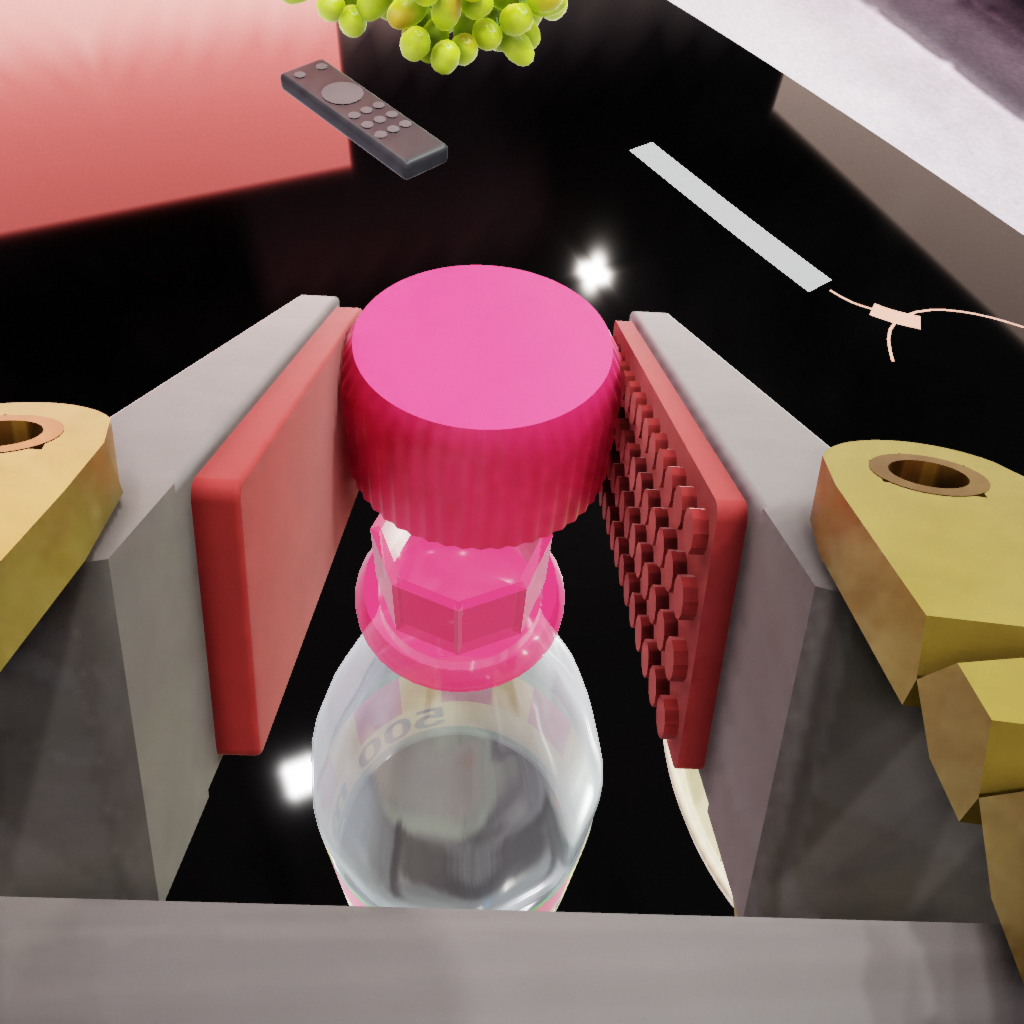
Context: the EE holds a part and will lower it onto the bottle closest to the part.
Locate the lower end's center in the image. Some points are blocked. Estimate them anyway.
(479, 448)
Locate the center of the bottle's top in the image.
(461, 531)
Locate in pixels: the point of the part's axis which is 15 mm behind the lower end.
(483, 347)
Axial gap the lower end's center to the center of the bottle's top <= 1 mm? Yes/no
no
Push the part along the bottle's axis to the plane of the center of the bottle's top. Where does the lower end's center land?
(475, 547)
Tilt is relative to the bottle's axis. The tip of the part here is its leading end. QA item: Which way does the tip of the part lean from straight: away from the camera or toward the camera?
The tip leans 5° toward the camera.
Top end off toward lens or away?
away
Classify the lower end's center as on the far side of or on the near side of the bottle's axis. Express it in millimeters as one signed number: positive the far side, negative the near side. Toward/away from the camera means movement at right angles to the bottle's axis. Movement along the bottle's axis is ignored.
-2.6
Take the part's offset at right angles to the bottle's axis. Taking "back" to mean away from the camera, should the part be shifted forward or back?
back
